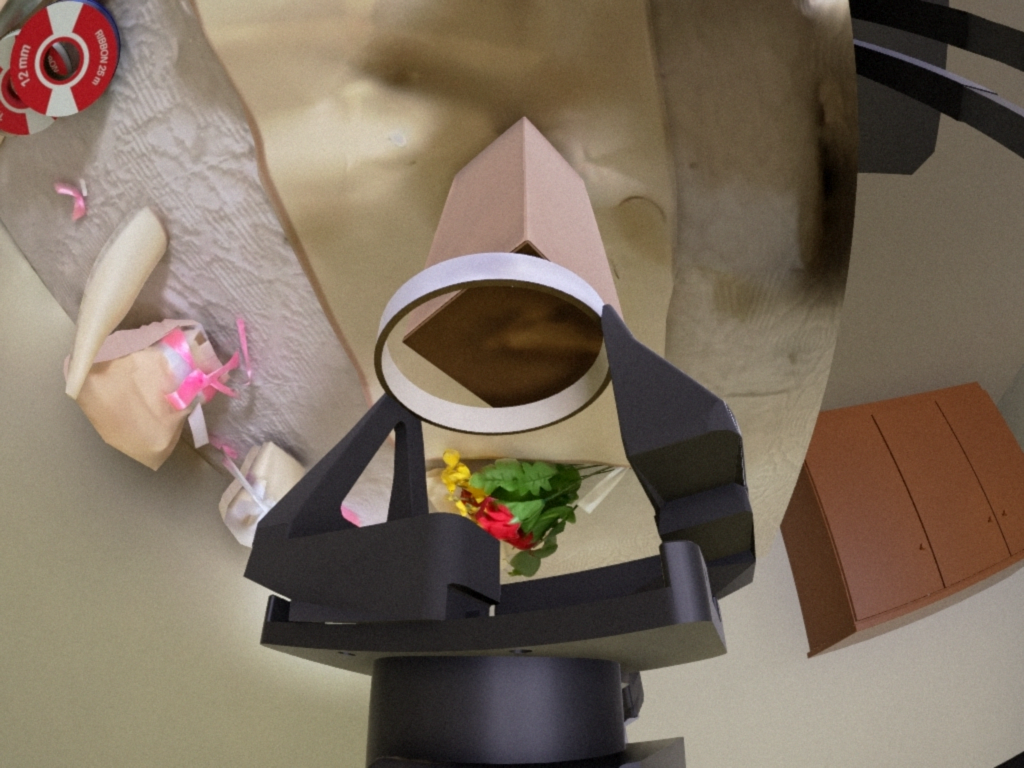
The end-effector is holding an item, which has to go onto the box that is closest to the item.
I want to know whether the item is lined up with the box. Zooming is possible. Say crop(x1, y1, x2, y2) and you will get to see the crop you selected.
crop(240, 70, 700, 530)
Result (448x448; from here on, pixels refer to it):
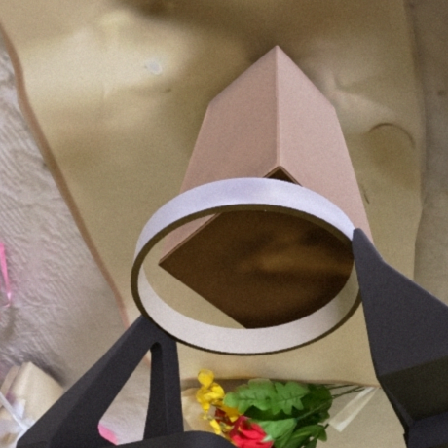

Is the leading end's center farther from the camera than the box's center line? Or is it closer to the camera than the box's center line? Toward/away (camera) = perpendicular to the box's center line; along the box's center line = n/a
Closer

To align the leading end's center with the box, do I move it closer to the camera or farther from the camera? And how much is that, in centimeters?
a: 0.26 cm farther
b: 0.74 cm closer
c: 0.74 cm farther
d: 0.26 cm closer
c

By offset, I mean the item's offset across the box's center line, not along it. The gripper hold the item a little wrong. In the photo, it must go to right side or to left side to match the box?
Right side

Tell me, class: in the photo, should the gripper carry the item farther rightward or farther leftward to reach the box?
It should carry it farther rightward.

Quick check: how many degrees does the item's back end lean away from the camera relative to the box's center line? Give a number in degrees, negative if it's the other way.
6

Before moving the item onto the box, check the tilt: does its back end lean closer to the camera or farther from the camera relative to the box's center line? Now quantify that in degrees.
Farther, 6 degrees

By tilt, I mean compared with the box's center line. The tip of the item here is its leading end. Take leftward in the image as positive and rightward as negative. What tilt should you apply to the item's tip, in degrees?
-4°

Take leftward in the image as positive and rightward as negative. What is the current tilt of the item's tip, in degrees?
4°
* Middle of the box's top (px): x=270, y=268
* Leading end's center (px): x=248, y=269
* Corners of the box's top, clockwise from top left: x=156, y=265, x=280, y=167, x=382, y=274, x=263, y=341
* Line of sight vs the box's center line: 42 degrees
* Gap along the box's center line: 0.91 cm
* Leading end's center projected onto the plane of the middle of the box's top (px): x=249, y=253
